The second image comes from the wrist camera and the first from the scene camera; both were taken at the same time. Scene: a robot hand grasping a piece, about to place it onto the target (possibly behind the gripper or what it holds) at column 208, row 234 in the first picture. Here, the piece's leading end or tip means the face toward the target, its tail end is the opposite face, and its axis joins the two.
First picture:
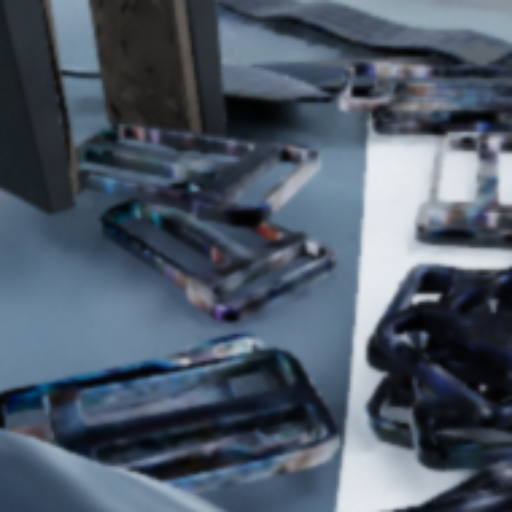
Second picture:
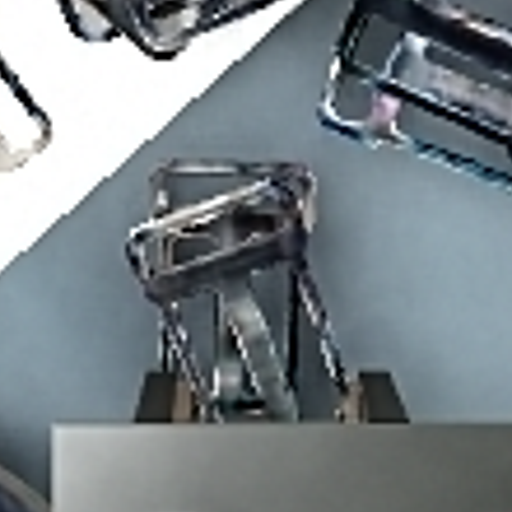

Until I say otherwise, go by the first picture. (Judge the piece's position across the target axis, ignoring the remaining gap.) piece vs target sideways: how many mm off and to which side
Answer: 3.4 mm, left
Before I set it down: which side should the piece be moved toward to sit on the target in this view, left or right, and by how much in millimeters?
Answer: Right, 3.4 millimeters
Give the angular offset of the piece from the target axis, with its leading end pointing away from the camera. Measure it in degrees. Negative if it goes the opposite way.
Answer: -1
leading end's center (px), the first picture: (181, 174)
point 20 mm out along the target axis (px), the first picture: (200, 110)
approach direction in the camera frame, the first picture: [0.10, 0.93, 0.34]
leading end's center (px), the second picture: (252, 330)
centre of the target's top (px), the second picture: (230, 292)
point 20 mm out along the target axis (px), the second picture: (231, 341)
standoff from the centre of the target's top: 10.4 mm
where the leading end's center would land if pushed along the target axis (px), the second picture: (250, 306)
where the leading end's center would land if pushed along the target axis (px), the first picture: (185, 236)
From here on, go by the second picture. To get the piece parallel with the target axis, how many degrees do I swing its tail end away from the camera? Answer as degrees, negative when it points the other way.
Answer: -1
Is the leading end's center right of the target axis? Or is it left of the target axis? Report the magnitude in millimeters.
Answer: right, 2.6 mm
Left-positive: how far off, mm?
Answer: -2.6 mm
